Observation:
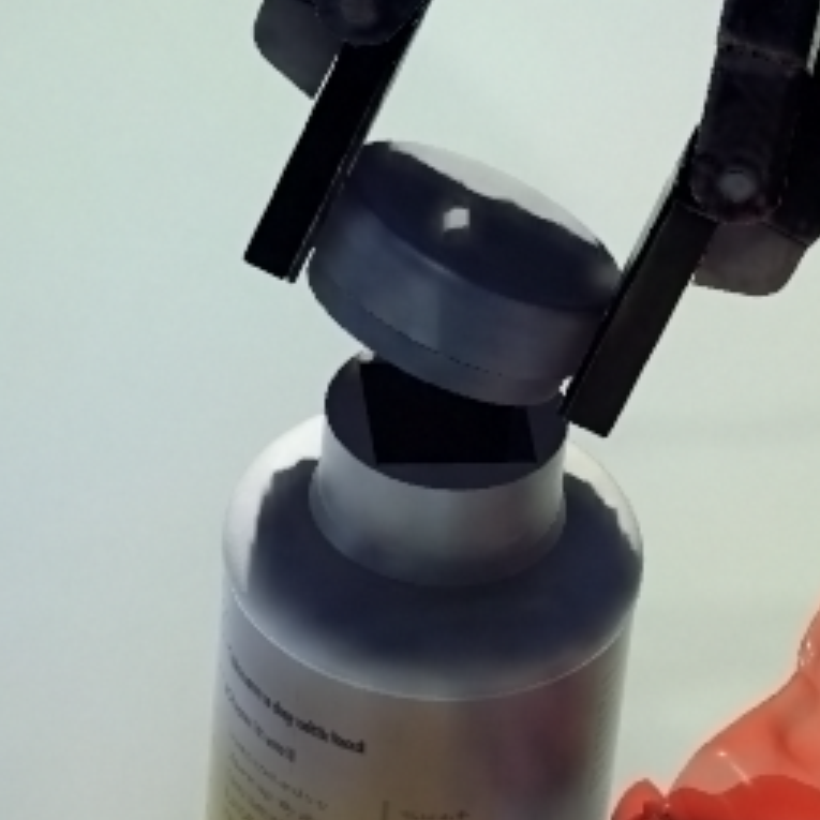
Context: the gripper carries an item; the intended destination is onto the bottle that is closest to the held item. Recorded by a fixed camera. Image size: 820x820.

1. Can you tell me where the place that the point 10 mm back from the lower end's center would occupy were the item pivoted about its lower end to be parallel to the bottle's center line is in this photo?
[440, 264]
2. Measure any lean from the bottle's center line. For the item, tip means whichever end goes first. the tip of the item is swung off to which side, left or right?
left
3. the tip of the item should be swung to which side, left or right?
right
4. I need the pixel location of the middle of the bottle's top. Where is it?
[447, 411]
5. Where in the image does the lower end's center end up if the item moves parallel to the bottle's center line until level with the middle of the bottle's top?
[425, 413]
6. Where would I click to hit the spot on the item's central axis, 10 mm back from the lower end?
[467, 260]
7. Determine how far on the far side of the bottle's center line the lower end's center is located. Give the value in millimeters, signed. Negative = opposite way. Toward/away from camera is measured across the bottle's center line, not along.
-0.9
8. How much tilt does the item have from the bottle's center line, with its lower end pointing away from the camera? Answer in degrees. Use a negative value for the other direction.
-15.0
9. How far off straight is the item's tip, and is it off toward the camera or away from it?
15.0°, toward the camera
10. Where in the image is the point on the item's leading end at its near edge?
[440, 387]
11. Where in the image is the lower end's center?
[434, 324]
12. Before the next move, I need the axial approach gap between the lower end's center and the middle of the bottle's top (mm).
14.8
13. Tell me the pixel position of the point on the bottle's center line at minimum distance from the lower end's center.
[456, 322]
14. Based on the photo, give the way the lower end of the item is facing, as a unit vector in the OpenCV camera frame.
[-0.42, 0.81, 0.41]
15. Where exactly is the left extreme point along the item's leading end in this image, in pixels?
[306, 268]
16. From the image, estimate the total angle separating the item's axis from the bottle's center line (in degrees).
24.5
